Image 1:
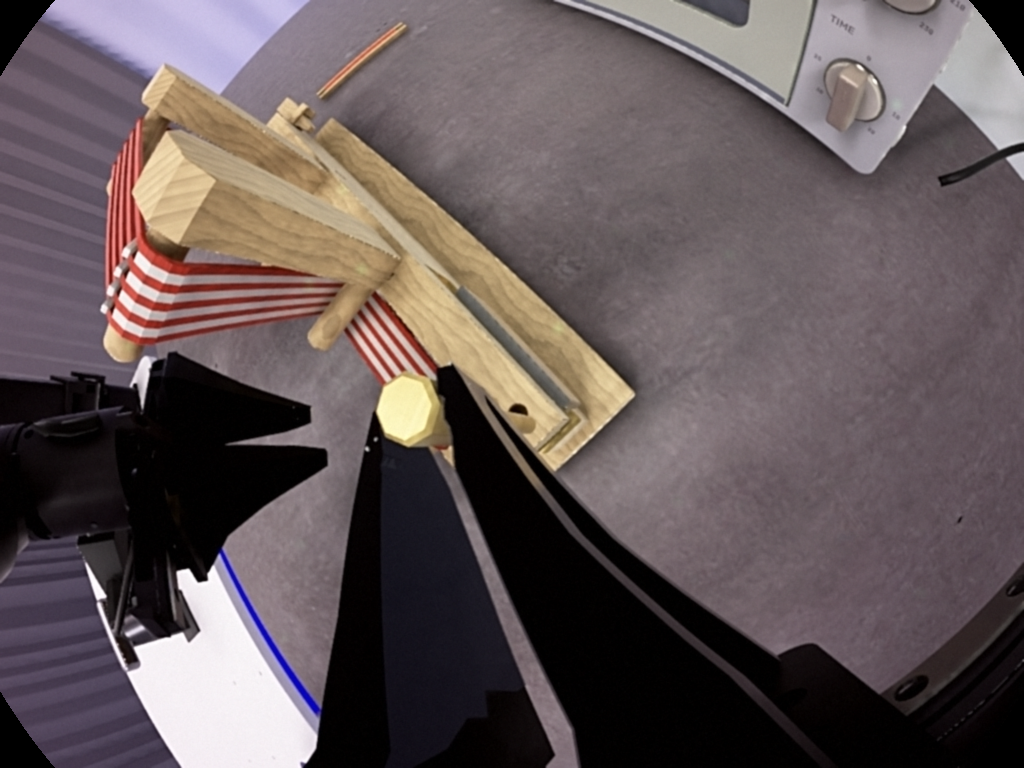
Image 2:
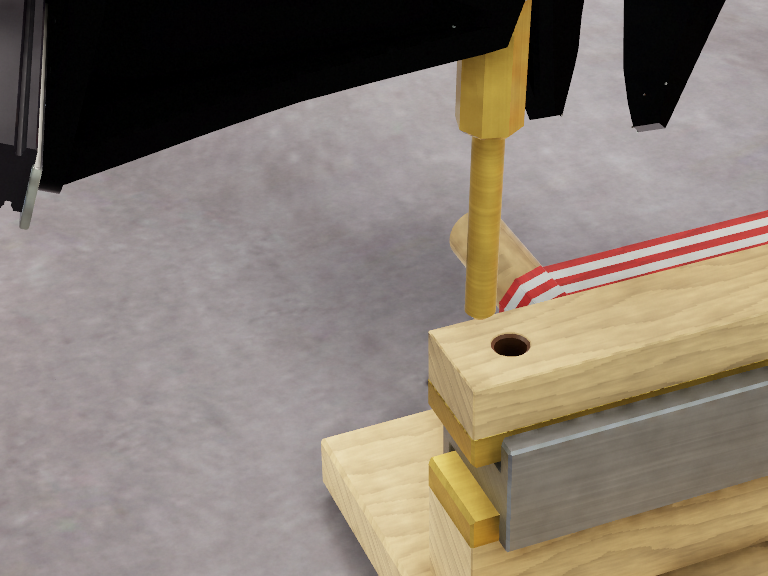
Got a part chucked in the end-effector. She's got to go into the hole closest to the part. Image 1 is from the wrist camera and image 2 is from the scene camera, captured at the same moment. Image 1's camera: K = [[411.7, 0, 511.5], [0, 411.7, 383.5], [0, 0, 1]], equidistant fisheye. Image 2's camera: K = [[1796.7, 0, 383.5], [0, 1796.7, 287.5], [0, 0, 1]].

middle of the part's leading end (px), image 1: (528, 425)
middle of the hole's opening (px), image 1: (517, 413)
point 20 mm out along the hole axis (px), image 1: (498, 412)
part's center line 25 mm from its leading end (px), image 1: (504, 422)
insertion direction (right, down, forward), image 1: [0.32, 0.09, 0.94]
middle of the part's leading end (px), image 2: (479, 314)
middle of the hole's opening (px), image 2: (510, 344)
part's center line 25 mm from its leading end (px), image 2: (485, 205)
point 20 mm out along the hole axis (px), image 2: (513, 259)
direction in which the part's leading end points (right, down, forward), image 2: [-0.01, 0.80, 0.59]
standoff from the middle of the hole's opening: 10.8 mm
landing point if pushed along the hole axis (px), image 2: (479, 360)
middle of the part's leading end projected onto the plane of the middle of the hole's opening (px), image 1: (536, 425)
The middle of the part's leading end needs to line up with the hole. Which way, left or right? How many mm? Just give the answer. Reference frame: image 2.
right, 6.1 mm
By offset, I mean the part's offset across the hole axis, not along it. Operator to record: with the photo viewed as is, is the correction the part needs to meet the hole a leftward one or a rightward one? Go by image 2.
Rightward
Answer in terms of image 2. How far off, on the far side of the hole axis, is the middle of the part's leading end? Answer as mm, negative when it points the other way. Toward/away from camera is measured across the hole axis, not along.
-5.6
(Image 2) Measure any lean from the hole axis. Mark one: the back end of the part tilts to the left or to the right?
right
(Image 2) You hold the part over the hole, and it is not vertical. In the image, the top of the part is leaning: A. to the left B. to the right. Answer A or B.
B
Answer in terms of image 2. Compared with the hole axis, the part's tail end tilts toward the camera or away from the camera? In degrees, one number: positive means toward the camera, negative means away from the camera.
2
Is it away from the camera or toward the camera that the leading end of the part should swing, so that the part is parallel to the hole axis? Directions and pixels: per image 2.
toward
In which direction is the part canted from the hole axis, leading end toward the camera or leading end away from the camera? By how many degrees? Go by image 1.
away, 1 degree
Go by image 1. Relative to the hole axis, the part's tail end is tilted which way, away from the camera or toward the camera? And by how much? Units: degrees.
toward, 1 degree
